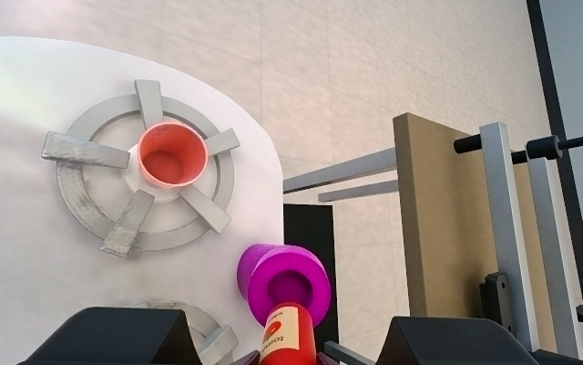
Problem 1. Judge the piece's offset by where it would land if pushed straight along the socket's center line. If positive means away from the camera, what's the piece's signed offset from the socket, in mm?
+12 mm
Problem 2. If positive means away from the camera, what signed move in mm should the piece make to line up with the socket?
-12 mm
